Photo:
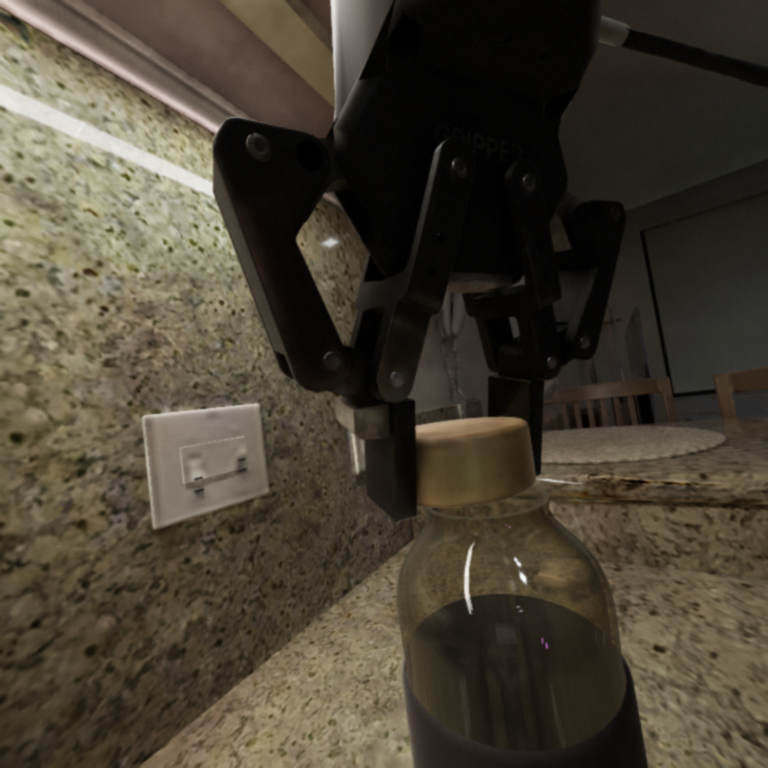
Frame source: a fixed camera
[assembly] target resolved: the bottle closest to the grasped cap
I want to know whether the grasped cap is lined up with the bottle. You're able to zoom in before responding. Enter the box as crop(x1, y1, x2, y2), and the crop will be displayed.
crop(330, 310, 650, 630)
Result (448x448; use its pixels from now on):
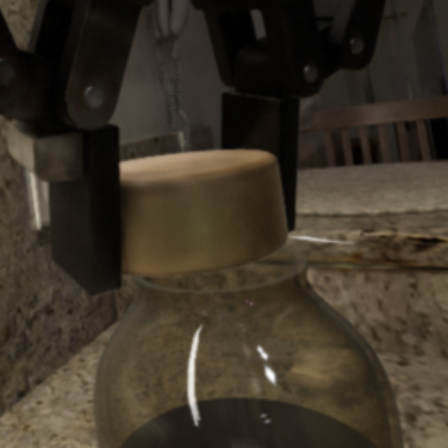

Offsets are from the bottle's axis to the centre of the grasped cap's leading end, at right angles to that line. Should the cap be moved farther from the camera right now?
No

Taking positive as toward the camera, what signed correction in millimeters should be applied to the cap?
+5.3 mm

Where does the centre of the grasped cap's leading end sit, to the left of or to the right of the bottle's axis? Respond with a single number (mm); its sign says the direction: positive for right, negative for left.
-6.8

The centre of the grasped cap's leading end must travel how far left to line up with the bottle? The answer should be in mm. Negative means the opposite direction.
-6.8

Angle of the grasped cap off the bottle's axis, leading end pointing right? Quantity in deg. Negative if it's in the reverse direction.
-1

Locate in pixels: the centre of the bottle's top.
[214, 262]

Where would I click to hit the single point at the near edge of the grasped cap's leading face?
[185, 279]

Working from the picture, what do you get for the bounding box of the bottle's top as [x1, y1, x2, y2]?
[130, 239, 307, 293]

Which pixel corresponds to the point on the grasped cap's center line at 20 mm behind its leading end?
[173, 167]

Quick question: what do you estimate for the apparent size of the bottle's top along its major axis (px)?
177 px

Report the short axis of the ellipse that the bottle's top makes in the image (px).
52 px

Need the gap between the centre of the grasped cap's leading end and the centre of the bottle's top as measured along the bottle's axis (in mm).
3.3 mm

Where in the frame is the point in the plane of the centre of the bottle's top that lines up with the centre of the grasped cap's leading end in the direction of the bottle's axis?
[186, 258]
